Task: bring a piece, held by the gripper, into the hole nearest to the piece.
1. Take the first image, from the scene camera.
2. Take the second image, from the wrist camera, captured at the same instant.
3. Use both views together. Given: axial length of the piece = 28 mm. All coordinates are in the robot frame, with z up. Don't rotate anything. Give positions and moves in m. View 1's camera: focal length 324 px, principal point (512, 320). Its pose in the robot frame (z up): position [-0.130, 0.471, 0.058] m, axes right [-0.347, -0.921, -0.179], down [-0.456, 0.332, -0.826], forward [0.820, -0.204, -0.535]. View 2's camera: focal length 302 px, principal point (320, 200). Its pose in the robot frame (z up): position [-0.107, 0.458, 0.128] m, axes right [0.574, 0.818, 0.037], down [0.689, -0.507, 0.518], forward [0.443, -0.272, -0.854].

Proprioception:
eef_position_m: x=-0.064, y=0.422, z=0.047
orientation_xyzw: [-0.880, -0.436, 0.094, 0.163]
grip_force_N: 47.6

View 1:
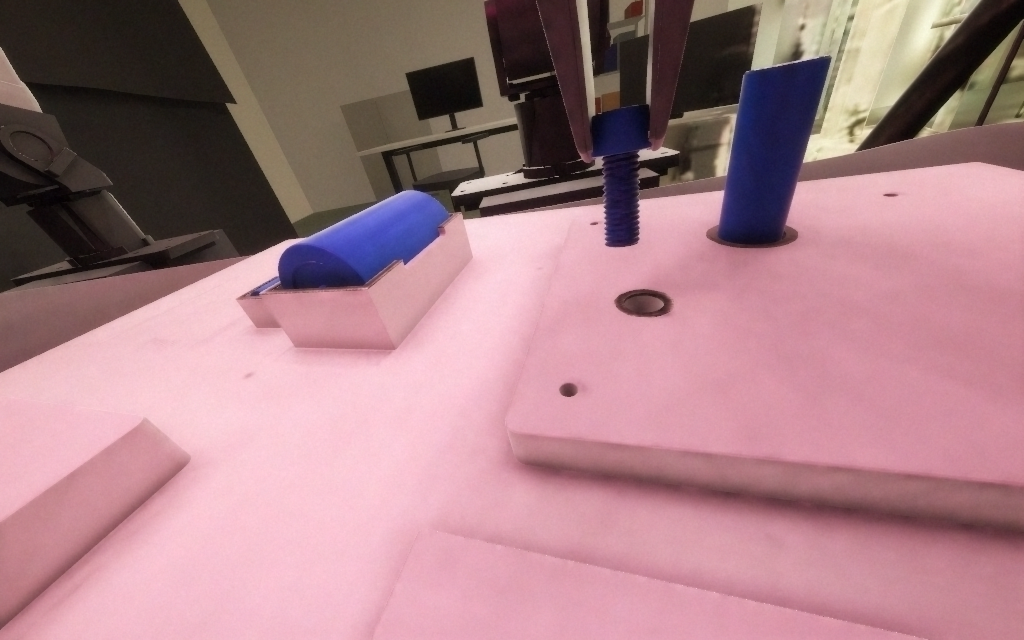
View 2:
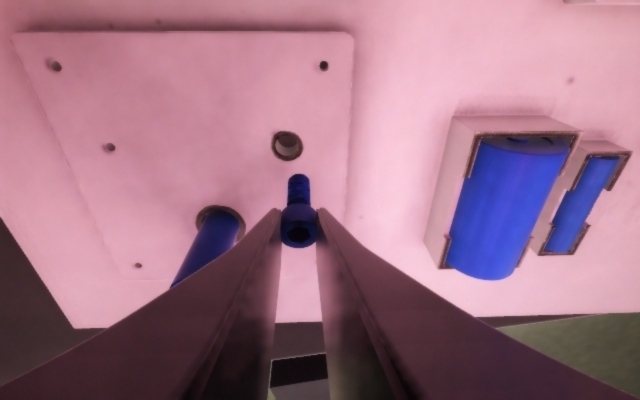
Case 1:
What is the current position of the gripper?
x=-0.064, y=0.422, z=0.047
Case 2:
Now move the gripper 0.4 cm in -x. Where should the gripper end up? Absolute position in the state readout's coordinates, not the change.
x=-0.068, y=0.422, z=0.047
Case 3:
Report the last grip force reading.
47.6 N
